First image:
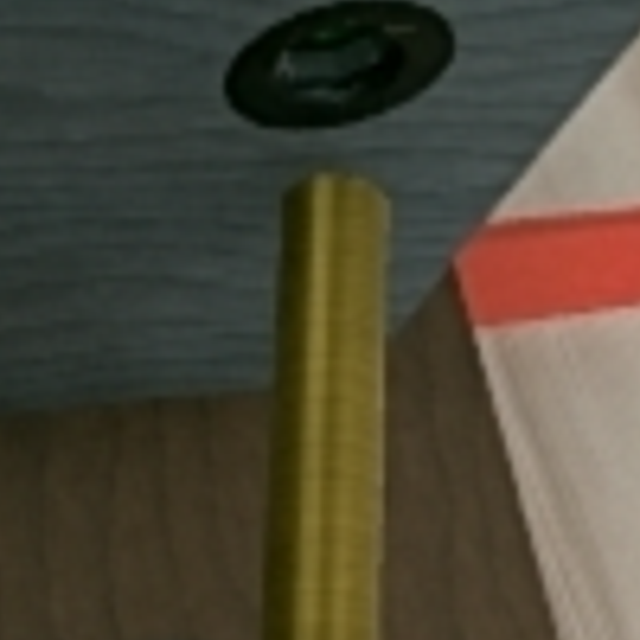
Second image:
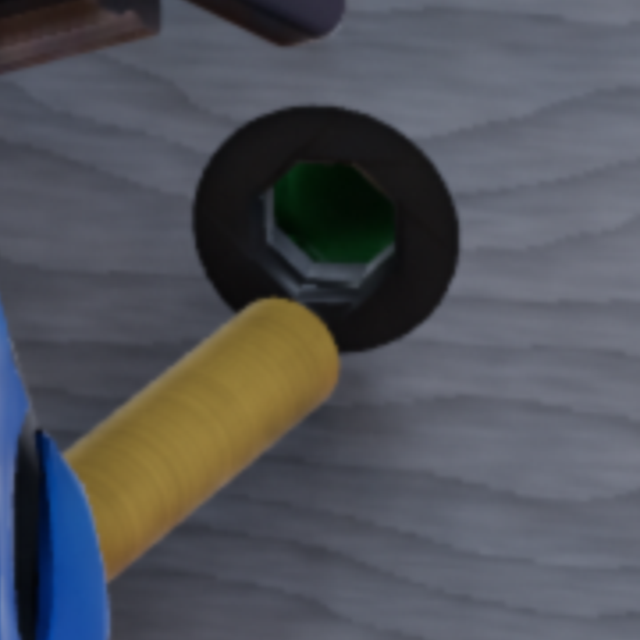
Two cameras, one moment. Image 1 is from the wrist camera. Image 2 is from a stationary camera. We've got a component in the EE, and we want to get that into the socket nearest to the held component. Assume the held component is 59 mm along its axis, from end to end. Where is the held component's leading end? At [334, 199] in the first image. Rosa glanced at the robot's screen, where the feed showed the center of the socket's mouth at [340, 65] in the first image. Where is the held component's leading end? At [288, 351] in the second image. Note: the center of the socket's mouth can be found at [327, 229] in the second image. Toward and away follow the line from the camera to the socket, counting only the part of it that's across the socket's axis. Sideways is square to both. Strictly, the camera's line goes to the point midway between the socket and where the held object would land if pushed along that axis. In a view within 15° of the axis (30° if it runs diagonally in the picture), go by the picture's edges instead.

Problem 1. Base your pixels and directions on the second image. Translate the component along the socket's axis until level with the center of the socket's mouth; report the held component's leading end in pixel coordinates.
[318, 292]
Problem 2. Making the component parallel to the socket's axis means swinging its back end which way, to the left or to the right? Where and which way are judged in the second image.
Right
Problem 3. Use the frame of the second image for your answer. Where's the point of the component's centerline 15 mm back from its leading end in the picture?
[181, 439]
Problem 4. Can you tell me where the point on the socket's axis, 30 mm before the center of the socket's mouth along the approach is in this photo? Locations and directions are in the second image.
[228, 423]
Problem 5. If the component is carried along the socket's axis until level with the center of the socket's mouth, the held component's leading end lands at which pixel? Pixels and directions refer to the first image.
[311, 98]
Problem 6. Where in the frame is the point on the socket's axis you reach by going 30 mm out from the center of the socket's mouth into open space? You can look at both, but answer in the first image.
[427, 416]
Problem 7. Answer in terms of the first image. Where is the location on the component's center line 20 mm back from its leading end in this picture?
[326, 428]
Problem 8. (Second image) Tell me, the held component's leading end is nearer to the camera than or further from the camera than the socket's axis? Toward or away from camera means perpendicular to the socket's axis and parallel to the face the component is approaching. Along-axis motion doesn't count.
Further
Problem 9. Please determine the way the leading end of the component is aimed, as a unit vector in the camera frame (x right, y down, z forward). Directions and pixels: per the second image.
[0.38, -0.37, 0.84]
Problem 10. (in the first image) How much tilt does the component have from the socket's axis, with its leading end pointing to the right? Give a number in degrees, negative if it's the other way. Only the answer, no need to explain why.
12
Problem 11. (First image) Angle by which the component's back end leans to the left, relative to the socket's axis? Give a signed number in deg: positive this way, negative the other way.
12
